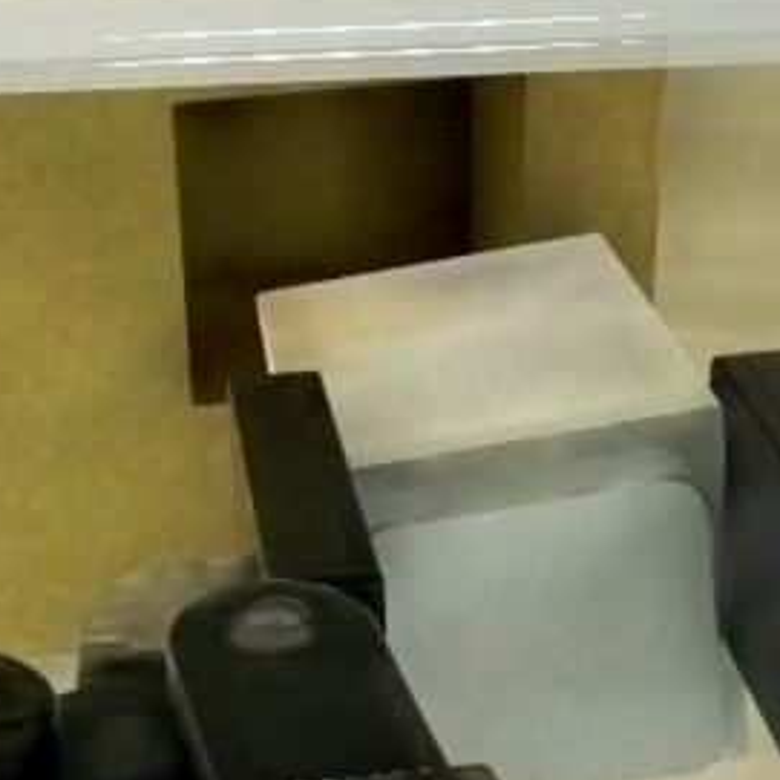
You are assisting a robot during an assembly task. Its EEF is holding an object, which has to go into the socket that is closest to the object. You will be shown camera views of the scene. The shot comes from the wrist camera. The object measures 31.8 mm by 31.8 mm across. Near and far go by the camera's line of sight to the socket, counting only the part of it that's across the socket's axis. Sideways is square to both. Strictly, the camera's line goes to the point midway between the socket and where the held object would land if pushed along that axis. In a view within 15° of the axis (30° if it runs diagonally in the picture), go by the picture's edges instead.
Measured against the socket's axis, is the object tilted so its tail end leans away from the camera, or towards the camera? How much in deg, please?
Towards, 6°
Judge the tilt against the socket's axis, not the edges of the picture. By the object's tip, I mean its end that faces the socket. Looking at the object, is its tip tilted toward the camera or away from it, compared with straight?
away
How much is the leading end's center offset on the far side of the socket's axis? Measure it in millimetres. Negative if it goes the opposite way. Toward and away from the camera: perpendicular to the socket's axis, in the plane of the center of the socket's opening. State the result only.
14.4
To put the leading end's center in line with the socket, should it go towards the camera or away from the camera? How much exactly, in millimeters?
Towards, 14.4 mm
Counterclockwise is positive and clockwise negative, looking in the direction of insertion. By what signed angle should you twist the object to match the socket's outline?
-6°
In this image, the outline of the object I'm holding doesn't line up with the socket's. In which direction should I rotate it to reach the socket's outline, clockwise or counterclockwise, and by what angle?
Clockwise, 6°.
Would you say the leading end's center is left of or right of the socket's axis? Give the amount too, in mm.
Right, 3.4 mm
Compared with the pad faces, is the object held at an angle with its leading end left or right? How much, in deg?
Left, 1°
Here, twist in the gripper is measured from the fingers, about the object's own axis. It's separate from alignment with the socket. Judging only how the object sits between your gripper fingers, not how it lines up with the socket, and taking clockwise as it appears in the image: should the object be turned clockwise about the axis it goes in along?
Yes
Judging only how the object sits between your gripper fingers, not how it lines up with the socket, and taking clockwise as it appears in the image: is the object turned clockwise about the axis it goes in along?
No
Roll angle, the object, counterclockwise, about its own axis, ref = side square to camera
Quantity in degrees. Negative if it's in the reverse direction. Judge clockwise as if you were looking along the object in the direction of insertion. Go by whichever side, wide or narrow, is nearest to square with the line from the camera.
-13
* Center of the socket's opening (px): (352, 246)
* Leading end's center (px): (447, 416)
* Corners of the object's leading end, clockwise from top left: (254, 292), (600, 230), (630, 533), (305, 588)
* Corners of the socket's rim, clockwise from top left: (171, 103), (526, 71), (520, 378), (192, 406)
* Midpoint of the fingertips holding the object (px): (502, 481)
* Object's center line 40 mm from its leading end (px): (536, 633)
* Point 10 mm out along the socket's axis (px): (367, 293)
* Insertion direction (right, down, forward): [-0.01, -0.48, 0.88]
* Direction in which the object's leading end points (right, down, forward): [0.01, -0.39, 0.92]
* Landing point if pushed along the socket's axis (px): (426, 356)
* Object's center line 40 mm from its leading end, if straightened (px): (539, 678)
